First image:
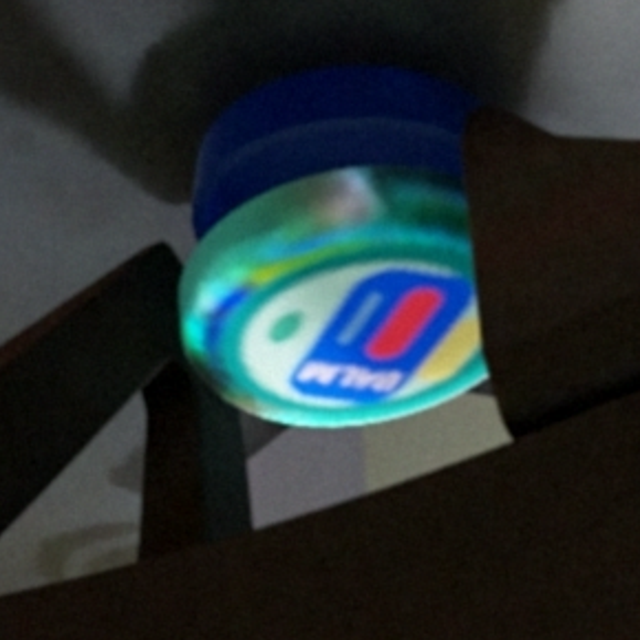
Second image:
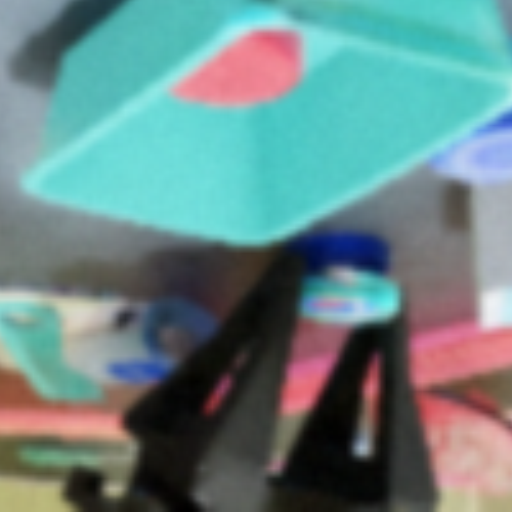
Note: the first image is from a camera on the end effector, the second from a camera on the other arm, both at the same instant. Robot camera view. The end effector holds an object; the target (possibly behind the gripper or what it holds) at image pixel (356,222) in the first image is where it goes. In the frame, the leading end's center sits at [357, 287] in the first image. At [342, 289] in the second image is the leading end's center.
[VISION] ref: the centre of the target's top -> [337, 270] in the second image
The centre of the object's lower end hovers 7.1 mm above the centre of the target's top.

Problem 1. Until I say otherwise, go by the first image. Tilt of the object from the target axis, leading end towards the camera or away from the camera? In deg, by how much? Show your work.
If it were straight, the object would be seen about 58° from end-on
It's seen about 53° from end-on
Its rear end leans 58 - 53 = 5° towards the camera, so its leading end points away from the camera
Final answer: away, 5°

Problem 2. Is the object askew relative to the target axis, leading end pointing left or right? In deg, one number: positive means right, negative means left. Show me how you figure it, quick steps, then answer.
Leading end at [357, 287]
10 mm back along its center line: [373, 365]
If it were straight, that would be at [361, 371]
The difference has a component of 12.0 px right
At about 10.31 px/mm, that's 12.0 / 10.31 = 1.2 mm
Its rear end leans asin(1.2 / 10) = 7° that way, so its leading end points left
Final answer: -7

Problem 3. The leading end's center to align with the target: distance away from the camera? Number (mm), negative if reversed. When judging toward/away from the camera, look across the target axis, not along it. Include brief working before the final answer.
The first image: leading end at [357, 287], target at [356, 222]
The second image: leading end at [342, 289], target at [337, 270]
Let g be the gap along the axis, d the offset away from the first image's camera, and s the offset to the right in the first image
s ≈ -0.3 mm
In the first image it looks 6.7 mm out along the axis: 0.82 g + 0.57 d = 6.7
In the second image it looks 6.5 mm out along the axis: 0.95 g - 0.18 d - 0.27 s = 6.5
Solving: g = 7.1 mm, d = 1.6 mm
Final answer: -1.6
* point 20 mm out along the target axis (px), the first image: [364, 390]
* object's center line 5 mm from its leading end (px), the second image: [340, 303]
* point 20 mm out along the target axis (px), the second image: [338, 326]
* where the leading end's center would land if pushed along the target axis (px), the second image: [341, 269]
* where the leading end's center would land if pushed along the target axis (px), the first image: [354, 231]
